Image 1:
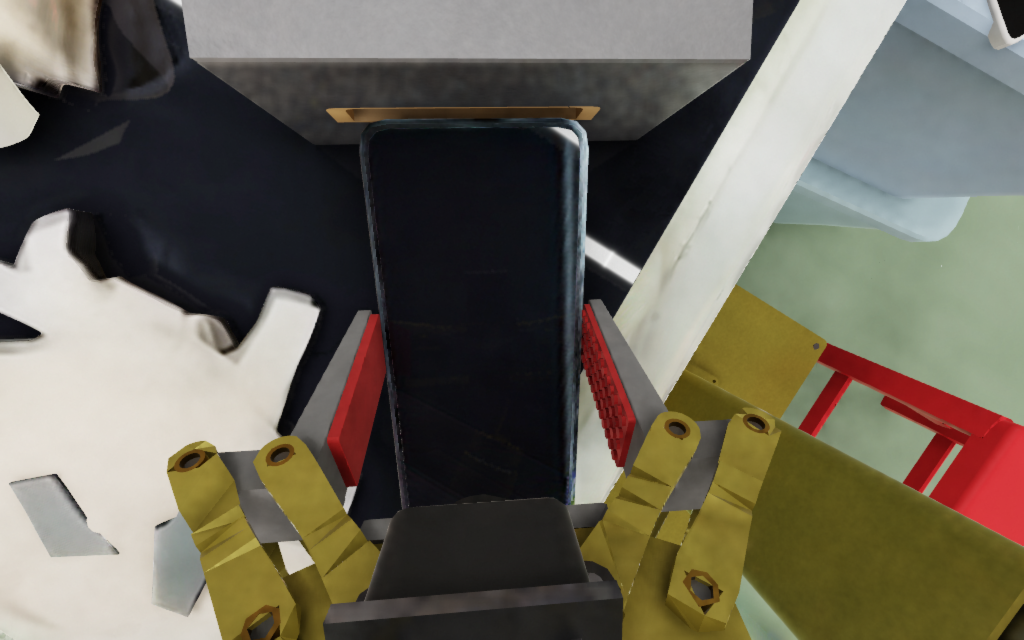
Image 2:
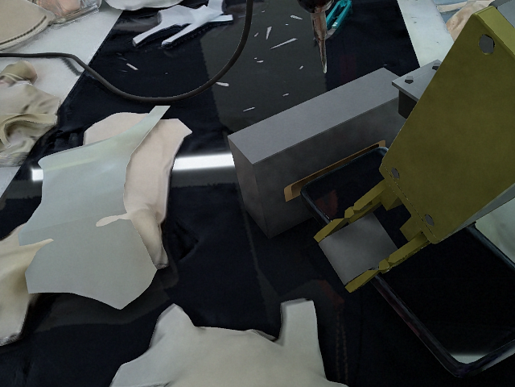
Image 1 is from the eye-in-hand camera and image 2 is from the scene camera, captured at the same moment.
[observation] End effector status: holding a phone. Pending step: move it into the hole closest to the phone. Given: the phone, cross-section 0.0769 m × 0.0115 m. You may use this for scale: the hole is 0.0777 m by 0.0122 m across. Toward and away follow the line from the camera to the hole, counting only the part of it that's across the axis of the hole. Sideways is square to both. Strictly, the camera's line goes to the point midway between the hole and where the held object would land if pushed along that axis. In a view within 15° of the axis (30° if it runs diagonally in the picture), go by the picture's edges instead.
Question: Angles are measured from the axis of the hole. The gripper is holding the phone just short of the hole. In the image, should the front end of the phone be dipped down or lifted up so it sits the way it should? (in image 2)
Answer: down

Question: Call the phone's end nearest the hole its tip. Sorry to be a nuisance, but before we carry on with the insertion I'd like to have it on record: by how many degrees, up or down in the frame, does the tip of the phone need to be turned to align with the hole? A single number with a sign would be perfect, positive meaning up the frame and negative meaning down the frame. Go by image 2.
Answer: -3°

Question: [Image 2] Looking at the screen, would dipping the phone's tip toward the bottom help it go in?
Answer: Yes

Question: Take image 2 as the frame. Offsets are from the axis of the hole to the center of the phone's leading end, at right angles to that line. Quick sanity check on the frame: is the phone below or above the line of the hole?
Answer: Above

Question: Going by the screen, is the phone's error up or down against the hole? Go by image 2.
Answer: The error is up on the screen.

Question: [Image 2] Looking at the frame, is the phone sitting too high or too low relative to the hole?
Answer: Too high

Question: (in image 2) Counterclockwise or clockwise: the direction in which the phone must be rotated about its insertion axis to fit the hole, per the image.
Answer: clockwise

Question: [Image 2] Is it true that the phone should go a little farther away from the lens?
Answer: No

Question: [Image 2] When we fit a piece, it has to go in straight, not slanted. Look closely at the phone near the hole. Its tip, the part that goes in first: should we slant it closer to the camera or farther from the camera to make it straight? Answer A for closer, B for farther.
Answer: B

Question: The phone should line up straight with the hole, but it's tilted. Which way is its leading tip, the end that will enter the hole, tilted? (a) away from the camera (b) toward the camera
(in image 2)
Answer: b
